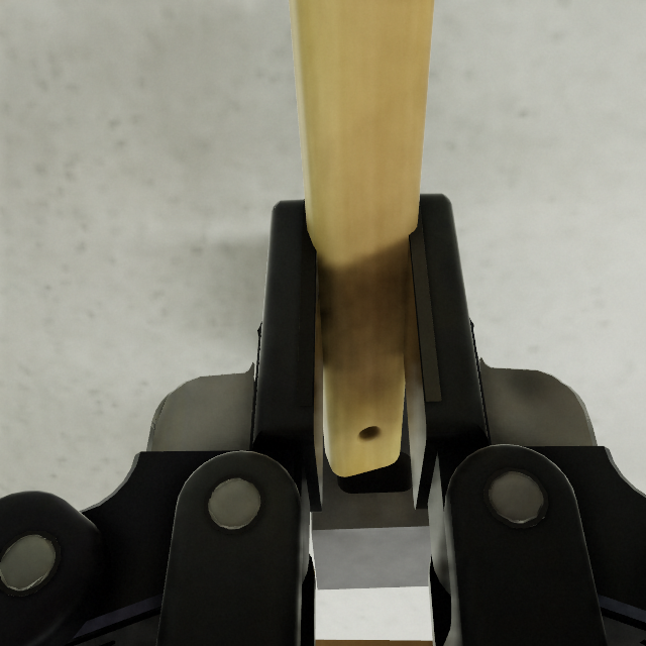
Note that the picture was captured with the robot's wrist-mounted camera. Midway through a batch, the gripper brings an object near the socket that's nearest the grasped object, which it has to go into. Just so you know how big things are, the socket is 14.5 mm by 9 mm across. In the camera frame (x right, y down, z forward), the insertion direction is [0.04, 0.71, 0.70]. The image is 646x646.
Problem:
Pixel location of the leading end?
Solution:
[362, 459]
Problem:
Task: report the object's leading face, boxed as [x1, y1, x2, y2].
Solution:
[325, 435, 400, 484]
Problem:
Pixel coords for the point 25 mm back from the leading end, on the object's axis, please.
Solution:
[362, 369]
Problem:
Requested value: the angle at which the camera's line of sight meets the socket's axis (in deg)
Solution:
33
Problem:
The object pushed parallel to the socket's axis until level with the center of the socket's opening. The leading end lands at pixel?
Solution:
[362, 473]
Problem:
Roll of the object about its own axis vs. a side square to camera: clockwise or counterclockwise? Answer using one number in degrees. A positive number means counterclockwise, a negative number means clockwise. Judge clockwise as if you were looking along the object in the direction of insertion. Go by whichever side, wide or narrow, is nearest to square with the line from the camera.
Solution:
18
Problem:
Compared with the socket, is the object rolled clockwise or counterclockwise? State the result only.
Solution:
Counterclockwise
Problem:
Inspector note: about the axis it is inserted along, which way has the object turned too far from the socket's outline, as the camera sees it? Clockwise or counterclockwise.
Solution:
counterclockwise
